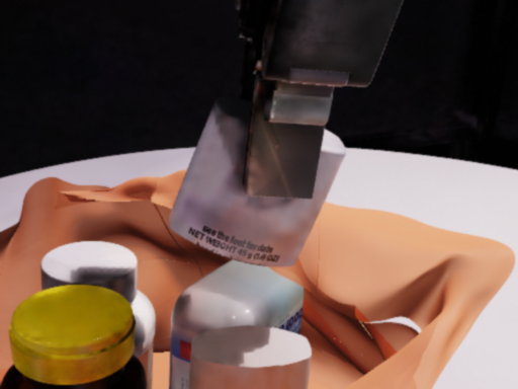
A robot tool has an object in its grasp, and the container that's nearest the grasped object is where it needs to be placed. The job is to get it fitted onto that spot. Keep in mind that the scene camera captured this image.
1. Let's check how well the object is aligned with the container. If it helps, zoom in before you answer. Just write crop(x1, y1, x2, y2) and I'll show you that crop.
crop(100, 129, 360, 389)
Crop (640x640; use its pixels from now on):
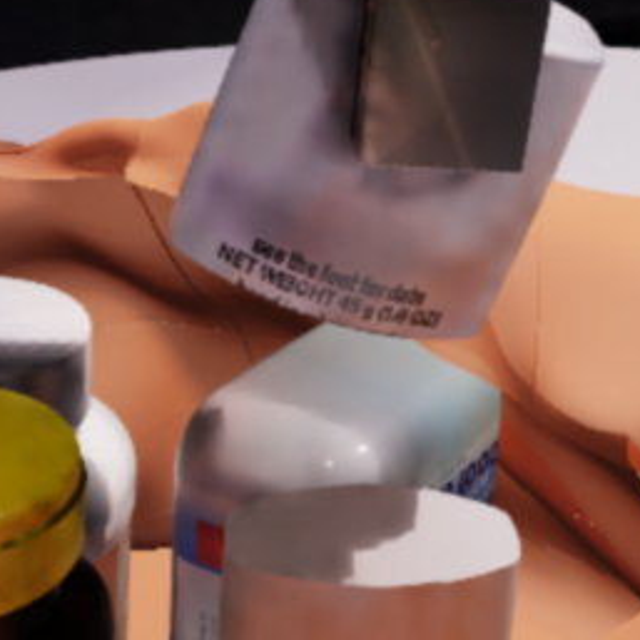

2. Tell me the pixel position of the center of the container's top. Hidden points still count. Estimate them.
[372, 532]

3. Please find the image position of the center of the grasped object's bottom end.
[327, 268]

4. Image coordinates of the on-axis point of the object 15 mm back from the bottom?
[365, 178]

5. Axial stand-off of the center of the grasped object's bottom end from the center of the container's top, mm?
31 mm

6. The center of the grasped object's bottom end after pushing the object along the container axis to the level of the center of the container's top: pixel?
[313, 456]

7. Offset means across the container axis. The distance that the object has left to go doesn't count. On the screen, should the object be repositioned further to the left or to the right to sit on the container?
It should be repositioned further to the right.

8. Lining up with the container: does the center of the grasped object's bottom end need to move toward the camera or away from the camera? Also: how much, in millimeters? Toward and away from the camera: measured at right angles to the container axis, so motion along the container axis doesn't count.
Toward, 19 mm

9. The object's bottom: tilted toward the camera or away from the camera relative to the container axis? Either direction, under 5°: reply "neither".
neither

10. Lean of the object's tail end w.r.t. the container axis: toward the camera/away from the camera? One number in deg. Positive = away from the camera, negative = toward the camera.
-4

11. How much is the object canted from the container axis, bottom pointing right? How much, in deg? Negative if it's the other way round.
-17

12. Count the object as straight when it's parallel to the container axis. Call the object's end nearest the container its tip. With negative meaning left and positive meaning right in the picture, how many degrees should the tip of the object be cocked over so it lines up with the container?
17°
